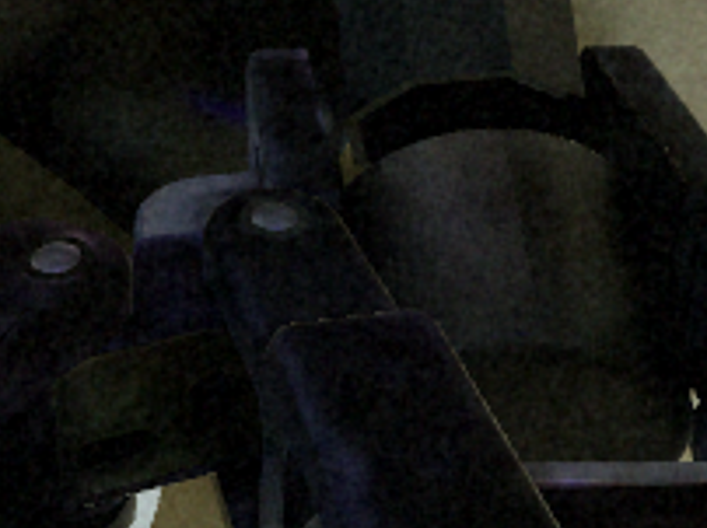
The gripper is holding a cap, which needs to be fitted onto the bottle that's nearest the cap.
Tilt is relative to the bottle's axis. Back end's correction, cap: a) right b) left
b
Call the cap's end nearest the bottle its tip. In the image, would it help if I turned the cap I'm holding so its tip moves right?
Yes
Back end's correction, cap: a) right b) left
b
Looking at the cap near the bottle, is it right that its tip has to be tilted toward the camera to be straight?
Yes
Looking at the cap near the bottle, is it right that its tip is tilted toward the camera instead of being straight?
No
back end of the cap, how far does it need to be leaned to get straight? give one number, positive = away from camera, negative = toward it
+15.0°
